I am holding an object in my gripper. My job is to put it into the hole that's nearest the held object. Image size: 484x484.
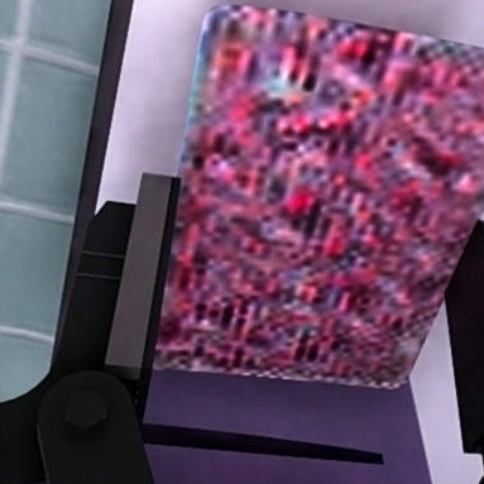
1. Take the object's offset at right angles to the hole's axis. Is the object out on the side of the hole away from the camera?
Yes

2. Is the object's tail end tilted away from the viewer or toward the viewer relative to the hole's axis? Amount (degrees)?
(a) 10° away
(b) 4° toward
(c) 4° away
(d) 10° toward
b

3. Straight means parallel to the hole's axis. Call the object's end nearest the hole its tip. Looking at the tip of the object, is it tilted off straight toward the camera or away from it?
Away
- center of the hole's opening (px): (255, 443)
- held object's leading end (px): (278, 377)
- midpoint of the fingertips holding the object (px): (324, 238)
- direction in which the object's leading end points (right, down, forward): [-0.25, 0.81, 0.54]
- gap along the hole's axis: 19 mm
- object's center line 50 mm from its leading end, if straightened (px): (341, 197)
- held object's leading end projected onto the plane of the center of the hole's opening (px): (259, 432)
